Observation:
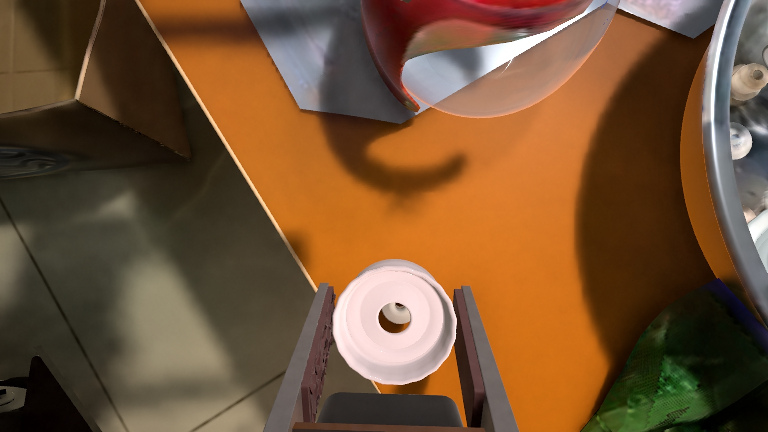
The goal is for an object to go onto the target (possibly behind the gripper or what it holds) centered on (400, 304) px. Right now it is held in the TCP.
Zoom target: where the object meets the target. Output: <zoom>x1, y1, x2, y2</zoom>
<zoom>300, 220, 480, 400</zoom>
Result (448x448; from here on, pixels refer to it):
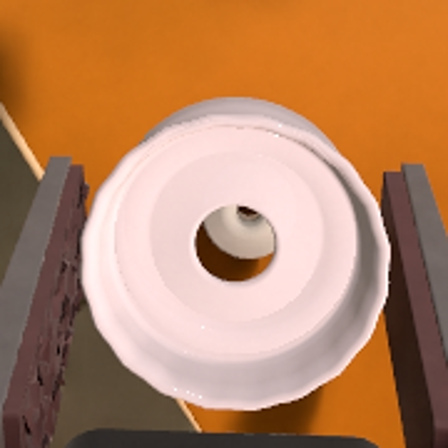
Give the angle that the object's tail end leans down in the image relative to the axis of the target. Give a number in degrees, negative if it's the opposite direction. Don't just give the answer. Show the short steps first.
Leading end at (235, 214)
20 mm back along its center line: (234, 258)
If it were straight, that would be at (234, 230)
The difference has a component of 28.8 px down in the image
At about 6.58 px/mm, that's 28.8 / 6.58 = 4.4 mm
Its tail end leans asin(4.4 / 20) = 13° that way, so its leading end points up in the image
Answer: +13
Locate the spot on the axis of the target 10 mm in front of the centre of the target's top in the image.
(248, 217)
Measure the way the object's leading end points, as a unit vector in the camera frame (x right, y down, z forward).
[0.04, -0.14, 0.99]
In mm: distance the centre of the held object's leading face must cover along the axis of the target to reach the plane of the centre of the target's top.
Can't tell exactly when looking along the axis: about 0 to 18 mm. A look from the side would settle it.
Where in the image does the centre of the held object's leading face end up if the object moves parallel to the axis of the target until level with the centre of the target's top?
(236, 210)
